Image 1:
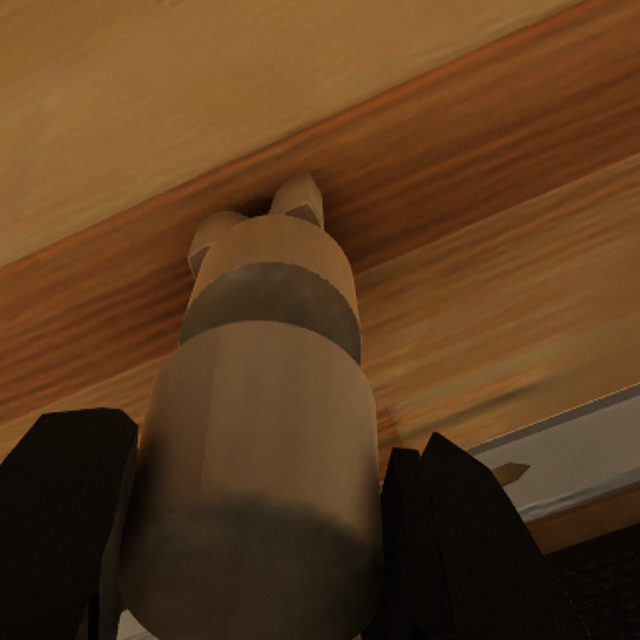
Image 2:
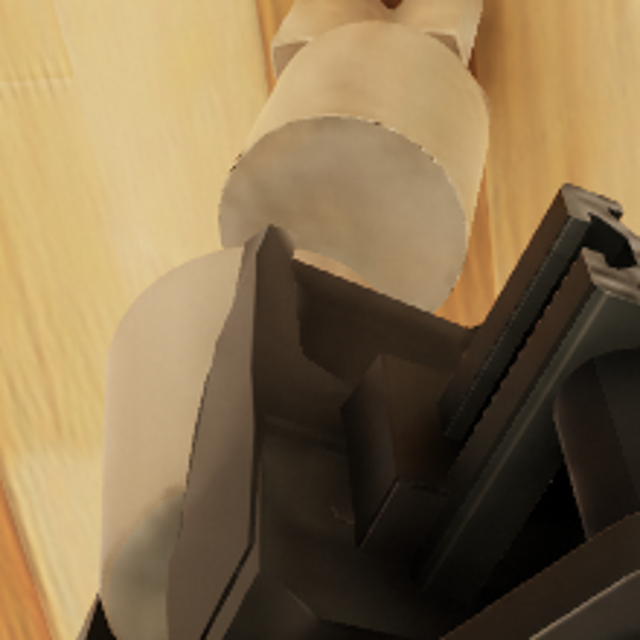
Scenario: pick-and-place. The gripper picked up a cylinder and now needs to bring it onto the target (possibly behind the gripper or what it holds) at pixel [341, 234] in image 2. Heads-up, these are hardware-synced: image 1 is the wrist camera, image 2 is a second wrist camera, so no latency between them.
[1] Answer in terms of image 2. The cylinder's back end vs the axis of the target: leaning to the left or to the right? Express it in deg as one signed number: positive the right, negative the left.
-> +16

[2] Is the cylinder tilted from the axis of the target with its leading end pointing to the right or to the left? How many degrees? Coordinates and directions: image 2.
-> 16 degrees left
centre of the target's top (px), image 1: (269, 351)
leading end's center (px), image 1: (261, 409)
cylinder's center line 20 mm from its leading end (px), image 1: (253, 520)
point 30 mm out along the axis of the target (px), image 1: (262, 431)
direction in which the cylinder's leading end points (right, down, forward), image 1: [0.07, -0.68, 0.73]
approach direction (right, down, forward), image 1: [0.06, -0.45, 0.89]
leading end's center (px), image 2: (257, 367)
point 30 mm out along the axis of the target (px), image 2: (291, 375)
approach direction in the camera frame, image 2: [0.15, -0.56, 0.81]
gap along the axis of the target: 3.04 cm
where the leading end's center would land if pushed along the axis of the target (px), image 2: (313, 226)
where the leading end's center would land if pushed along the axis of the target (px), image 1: (269, 331)
